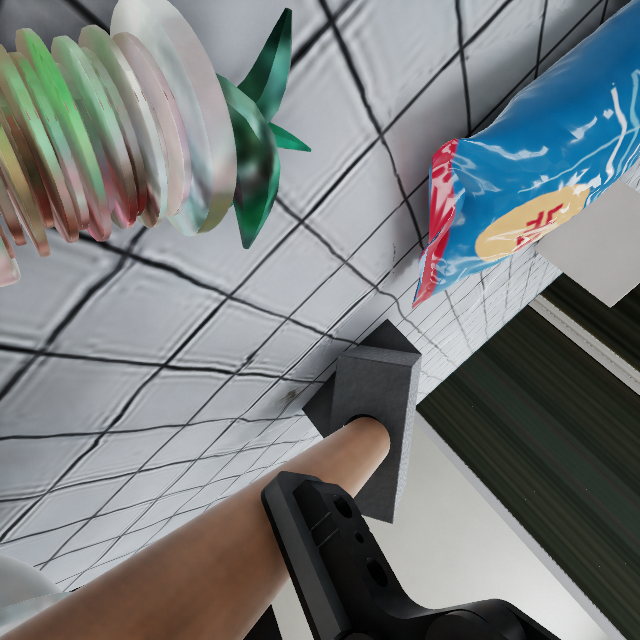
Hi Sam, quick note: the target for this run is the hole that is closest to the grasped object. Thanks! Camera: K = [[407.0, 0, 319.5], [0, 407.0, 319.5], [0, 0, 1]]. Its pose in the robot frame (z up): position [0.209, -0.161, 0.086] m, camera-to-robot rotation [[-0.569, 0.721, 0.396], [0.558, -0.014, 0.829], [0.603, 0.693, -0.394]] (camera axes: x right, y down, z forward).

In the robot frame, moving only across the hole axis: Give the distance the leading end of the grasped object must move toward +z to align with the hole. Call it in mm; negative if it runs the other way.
-1.9
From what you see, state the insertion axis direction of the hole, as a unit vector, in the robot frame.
[0.15, 0.97, -0.20]
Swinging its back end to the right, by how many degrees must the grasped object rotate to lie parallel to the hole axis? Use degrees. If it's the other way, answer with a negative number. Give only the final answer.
0.7
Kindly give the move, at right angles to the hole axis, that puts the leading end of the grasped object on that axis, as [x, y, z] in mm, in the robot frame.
[1.8, -0.7, -1.9]
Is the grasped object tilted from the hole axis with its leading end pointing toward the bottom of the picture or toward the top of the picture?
Down
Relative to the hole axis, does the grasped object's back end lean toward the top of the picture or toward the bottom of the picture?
Up
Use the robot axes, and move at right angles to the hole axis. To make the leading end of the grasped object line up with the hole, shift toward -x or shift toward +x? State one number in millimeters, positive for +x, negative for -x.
1.8
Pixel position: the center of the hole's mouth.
x=364, y=437
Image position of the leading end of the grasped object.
x=367, y=440
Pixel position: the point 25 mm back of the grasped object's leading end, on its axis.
x=355, y=450
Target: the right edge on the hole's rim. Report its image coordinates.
x=387, y=440
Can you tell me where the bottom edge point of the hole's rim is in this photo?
x=364, y=460
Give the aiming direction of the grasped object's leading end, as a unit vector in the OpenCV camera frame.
[0.34, 0.07, 0.94]
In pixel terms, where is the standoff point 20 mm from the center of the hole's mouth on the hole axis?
x=355, y=449
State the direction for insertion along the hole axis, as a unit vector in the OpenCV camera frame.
[0.33, -0.04, 0.94]
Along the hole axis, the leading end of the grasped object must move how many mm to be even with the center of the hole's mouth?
4.9 mm
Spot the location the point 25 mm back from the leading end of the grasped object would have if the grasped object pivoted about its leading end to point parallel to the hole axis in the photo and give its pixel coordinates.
x=355, y=456
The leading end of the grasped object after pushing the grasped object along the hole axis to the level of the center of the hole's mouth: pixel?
x=369, y=437
